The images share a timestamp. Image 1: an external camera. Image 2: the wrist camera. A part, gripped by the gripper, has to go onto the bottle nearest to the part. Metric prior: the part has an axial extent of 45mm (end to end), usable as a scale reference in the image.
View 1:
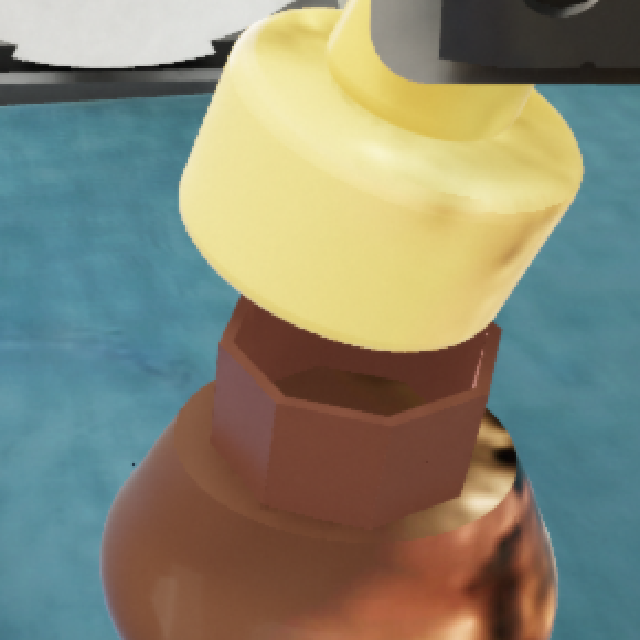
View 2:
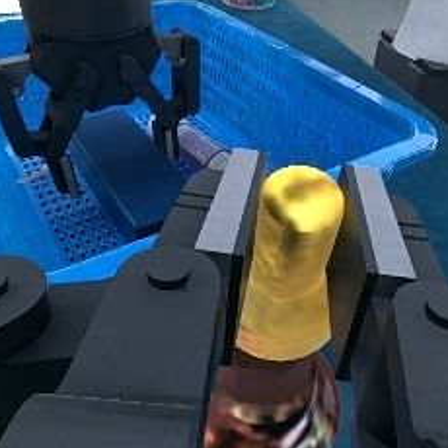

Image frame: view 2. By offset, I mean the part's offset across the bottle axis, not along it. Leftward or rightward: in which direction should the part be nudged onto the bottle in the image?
Leftward
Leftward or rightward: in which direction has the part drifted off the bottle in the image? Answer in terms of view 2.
Rightward
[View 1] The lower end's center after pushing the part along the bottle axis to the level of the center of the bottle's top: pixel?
[323, 311]
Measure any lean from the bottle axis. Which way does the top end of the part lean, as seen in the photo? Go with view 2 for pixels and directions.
Right
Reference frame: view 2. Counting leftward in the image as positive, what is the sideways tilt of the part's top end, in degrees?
-3°
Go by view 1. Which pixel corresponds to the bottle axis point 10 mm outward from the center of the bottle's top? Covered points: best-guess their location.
[375, 257]
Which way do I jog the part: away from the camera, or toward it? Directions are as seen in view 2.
toward
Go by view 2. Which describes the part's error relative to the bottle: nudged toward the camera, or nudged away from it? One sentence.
It's nudged away from the camera.
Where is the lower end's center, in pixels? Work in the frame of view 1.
[333, 247]
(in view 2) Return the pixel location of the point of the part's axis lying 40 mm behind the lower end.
[299, 212]
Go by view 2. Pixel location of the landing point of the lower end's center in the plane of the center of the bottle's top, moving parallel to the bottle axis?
[275, 315]
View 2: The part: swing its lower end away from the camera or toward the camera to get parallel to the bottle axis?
Toward
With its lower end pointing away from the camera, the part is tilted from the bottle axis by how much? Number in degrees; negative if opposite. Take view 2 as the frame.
16
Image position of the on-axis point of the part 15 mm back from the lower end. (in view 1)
[397, 124]
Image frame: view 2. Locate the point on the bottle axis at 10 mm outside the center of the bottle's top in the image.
[264, 304]
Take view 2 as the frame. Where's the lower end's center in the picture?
[277, 295]
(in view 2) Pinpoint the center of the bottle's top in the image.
[262, 328]
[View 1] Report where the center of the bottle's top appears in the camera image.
[361, 336]
